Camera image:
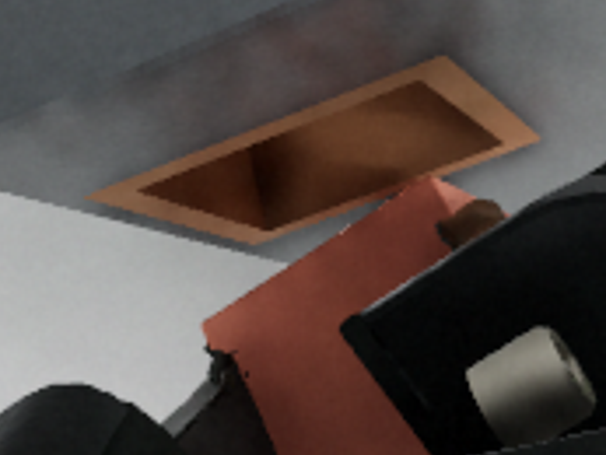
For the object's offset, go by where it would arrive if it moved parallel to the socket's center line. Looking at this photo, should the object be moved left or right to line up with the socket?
It should be moved left.
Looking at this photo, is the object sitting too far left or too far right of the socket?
It's sitting too far right.
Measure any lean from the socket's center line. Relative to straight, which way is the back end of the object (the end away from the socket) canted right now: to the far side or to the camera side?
Camera side
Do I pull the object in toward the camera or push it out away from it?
Pull it in toward the camera, 14.3 mm.
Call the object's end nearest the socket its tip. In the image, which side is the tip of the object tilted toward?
Left
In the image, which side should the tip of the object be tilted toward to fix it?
Right
